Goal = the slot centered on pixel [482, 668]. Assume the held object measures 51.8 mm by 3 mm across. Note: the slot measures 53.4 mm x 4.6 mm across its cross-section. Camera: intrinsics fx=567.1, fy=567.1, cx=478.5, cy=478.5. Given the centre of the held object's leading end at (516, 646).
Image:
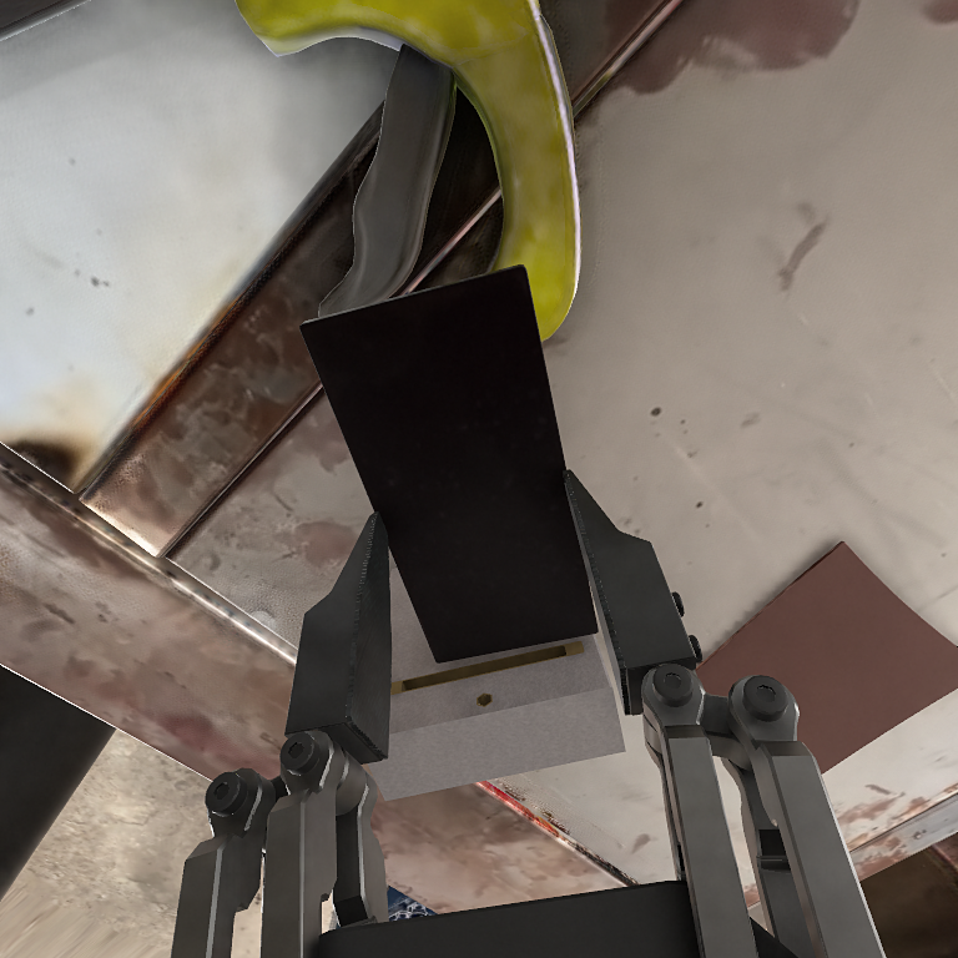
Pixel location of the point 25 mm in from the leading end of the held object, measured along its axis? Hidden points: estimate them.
(498, 586)
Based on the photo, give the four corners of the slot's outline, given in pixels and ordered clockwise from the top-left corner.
(402, 681), (564, 645), (566, 655), (400, 691)
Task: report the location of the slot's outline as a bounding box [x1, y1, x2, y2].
[400, 645, 566, 691]
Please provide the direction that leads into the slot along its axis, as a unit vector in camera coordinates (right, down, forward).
[0.25, 0.88, 0.40]
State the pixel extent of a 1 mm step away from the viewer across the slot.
2.2
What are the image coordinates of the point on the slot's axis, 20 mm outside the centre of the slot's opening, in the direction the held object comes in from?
(466, 619)
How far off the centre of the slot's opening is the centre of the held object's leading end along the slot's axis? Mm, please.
4.8 mm
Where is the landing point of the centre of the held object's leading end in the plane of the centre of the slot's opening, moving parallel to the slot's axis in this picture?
(519, 657)
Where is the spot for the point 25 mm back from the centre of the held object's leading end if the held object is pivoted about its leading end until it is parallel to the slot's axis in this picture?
(497, 581)
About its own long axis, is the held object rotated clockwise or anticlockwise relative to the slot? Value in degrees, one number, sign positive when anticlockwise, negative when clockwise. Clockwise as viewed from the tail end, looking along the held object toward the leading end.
-2
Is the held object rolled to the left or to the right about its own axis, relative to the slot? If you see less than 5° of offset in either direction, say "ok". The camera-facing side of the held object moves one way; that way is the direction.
ok
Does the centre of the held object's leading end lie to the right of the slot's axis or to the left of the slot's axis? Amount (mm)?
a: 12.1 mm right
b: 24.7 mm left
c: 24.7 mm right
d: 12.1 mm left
a
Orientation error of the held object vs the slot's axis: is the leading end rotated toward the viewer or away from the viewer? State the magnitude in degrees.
5° away
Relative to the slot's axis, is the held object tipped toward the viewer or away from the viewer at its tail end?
Toward
